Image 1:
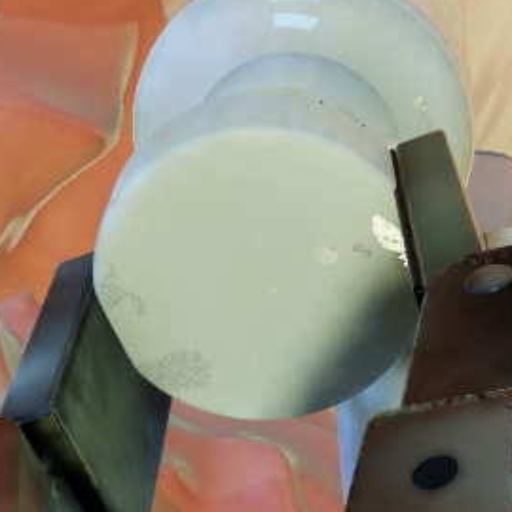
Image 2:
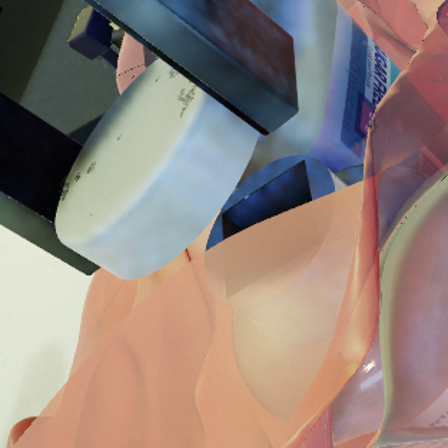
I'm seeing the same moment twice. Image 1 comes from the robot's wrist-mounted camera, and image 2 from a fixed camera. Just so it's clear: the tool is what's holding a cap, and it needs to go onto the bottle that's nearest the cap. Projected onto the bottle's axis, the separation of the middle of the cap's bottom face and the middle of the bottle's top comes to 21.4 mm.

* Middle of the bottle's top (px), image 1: (282, 191)
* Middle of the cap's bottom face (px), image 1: (264, 242)
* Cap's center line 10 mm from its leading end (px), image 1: (261, 279)
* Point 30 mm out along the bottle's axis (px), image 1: (249, 282)
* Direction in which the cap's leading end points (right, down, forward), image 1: [-0.02, -0.45, 0.89]
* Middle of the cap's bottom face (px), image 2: (181, 173)
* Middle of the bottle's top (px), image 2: (266, 226)
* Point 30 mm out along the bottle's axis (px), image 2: (149, 137)
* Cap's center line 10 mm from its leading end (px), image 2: (135, 140)
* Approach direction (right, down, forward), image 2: [0.64, 0.57, 0.52]
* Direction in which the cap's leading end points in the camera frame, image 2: [0.71, 0.57, 0.41]
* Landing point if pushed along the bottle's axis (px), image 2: (262, 234)
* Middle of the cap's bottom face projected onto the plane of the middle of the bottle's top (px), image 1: (286, 181)
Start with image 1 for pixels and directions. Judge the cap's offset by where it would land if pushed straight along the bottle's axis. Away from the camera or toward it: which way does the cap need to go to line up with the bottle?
away
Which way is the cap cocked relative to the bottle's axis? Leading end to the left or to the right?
Left
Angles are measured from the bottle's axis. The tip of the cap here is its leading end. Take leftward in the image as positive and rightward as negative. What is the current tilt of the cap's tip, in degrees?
7°
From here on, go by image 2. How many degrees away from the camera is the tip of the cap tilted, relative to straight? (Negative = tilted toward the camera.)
-7°
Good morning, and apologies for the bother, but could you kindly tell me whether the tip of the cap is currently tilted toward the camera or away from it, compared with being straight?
Toward
